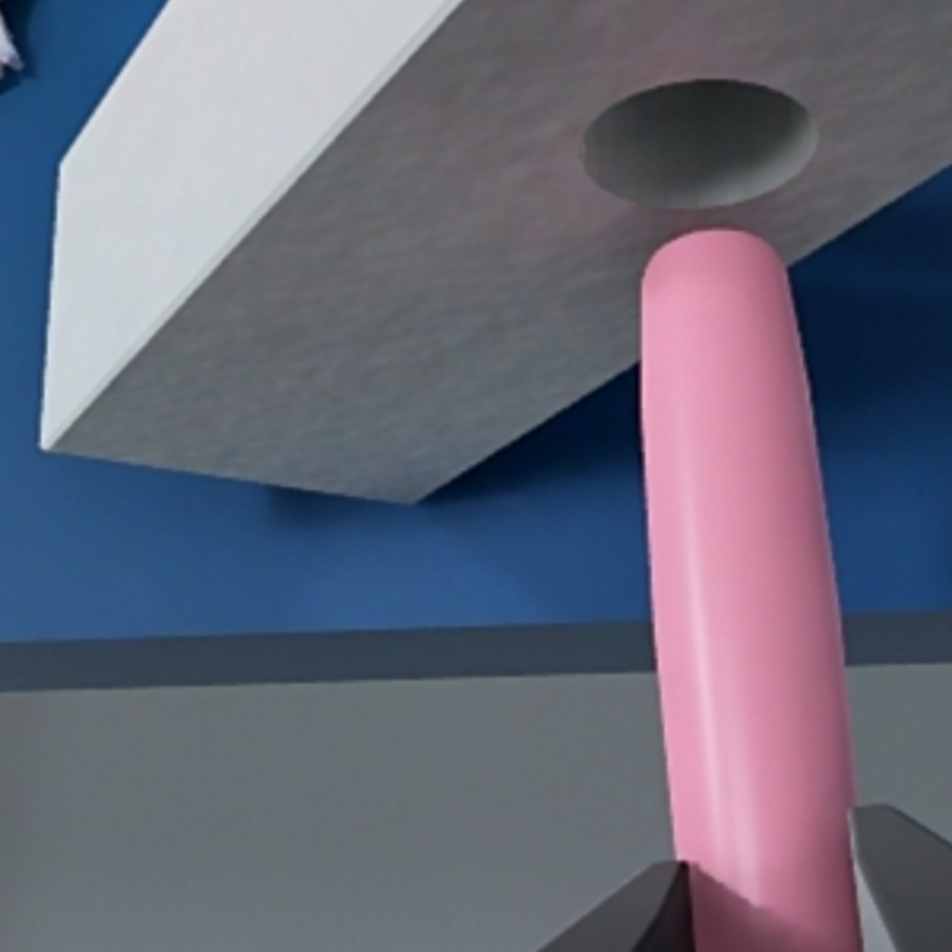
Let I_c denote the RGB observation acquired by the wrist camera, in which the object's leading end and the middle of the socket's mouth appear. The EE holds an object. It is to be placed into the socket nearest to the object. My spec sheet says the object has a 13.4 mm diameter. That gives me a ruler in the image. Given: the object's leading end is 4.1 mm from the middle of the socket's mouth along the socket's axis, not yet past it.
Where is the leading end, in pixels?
(712,265)
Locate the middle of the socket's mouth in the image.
(699,148)
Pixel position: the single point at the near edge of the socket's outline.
(692,79)
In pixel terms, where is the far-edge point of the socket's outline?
(704,208)
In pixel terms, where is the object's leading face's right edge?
(784,258)
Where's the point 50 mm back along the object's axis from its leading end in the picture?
(773,893)
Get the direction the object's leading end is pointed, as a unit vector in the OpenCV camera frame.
[-0.08, -0.91, 0.41]
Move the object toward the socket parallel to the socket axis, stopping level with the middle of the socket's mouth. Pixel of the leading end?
(708,221)
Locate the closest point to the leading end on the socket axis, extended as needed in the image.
(703,196)
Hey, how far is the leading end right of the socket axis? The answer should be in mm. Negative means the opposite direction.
0
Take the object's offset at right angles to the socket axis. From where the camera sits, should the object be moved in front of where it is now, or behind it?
in front
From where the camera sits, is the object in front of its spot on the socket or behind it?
behind
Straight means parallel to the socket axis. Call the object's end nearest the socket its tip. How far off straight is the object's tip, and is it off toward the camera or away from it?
5°, away from the camera
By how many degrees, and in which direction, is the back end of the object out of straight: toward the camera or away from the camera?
5°, toward the camera
